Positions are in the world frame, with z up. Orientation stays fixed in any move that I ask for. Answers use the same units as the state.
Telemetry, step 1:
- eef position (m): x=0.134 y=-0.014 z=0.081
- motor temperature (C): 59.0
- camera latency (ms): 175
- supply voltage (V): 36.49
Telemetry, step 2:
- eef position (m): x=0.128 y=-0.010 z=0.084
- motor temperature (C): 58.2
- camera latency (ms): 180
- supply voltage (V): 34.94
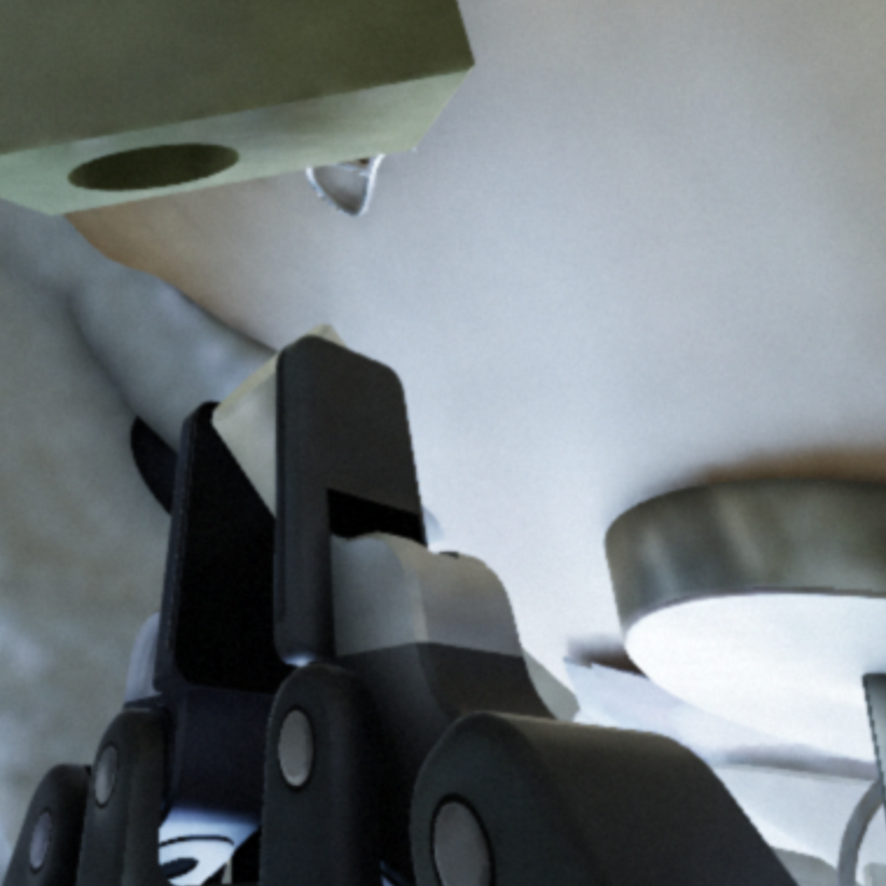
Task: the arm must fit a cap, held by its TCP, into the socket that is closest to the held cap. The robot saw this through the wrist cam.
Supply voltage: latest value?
34.94 V
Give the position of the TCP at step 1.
x=0.134 y=-0.014 z=0.081
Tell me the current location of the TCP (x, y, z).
x=0.128 y=-0.010 z=0.084
